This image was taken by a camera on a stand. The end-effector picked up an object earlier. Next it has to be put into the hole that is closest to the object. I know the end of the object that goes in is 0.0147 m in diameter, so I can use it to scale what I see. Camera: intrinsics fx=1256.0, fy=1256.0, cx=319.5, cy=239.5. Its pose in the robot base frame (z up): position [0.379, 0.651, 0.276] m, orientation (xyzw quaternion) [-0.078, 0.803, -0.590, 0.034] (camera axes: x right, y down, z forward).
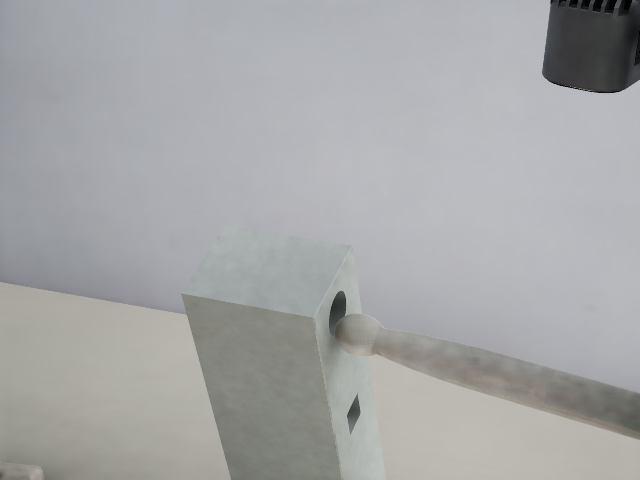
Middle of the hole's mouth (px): [337, 313]
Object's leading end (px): [335, 328]
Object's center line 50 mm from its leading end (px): [469, 367]
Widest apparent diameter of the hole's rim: 47 px
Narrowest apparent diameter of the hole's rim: 16 px
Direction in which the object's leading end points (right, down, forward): [-0.88, -0.23, 0.42]
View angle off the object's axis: 66.7°
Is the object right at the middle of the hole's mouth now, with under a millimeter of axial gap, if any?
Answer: Yes
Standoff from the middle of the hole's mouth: 0.5 mm
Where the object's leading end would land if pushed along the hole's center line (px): [334, 327]
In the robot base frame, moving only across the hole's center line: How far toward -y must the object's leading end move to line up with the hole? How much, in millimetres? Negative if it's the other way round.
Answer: 2.5
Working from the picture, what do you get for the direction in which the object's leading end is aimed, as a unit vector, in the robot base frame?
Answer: [0.95, -0.32, 0.06]
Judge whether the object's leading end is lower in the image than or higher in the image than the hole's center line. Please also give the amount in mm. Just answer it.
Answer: Lower, 5.0 mm
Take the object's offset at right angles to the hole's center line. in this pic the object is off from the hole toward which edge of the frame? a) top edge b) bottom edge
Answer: b
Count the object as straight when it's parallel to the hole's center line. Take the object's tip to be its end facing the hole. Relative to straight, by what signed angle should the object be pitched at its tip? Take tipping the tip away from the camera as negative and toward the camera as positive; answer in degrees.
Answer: +4.1°
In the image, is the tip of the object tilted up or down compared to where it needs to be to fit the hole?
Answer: up
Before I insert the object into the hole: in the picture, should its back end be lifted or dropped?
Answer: Lifted
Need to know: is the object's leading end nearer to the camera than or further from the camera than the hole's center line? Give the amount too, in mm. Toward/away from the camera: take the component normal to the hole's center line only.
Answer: Nearer, 0.7 mm
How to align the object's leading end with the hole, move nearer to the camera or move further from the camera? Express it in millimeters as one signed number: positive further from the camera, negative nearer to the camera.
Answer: 0.7
